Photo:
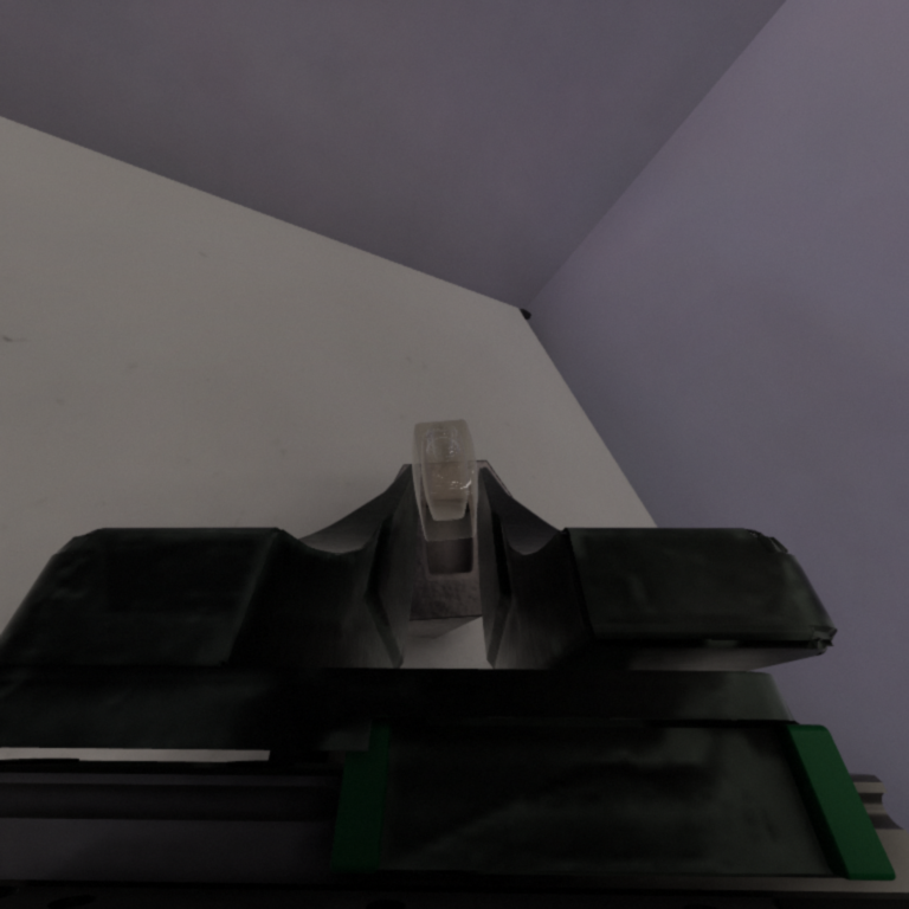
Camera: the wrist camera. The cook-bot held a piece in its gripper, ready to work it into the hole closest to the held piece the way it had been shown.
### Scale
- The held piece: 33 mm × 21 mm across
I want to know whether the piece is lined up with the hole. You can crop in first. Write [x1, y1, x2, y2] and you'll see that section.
[340, 410, 550, 620]
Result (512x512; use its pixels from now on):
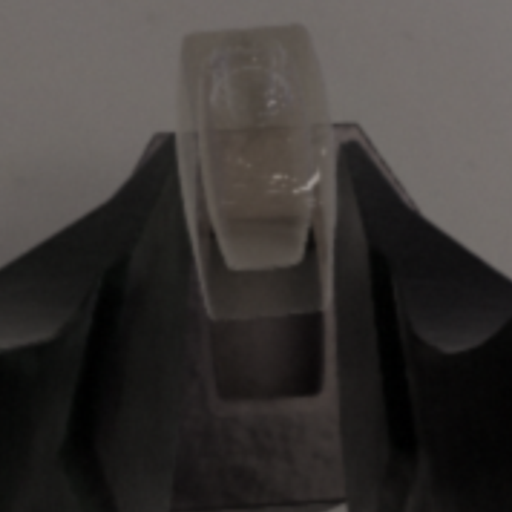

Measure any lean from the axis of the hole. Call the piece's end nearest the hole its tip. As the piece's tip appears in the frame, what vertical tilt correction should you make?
Tip tilted up

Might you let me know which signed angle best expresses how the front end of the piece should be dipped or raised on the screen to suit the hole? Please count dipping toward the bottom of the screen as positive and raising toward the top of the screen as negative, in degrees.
-15.4°

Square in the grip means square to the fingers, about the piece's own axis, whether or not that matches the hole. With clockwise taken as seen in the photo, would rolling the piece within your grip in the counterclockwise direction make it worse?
Yes

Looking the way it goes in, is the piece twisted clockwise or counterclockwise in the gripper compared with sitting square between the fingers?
It's twisted counterclockwise in the gripper.

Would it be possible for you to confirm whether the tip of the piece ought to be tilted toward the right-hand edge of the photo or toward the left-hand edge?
It ought to be tilted toward the left-hand edge.

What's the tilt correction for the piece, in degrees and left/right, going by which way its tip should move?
1.6° left

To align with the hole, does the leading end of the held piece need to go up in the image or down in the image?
Down

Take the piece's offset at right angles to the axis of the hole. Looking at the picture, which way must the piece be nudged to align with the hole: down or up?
Down

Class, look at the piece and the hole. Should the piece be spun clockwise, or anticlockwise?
clockwise

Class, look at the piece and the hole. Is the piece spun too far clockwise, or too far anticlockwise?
anticlockwise

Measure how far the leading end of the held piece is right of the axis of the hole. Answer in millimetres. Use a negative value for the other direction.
-0.8

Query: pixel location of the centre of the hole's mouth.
(265, 305)

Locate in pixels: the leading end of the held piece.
(260, 223)

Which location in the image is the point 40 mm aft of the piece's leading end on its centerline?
(250, 86)

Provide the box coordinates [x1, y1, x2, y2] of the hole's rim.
[205, 214, 329, 402]

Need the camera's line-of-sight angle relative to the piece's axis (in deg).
26.1°

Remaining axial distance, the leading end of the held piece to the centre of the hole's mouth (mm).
Can't tell exactly when looking along the axis: probably 25 to 44 mm. A side view would help.

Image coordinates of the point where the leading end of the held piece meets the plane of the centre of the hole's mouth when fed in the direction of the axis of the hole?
(261, 250)
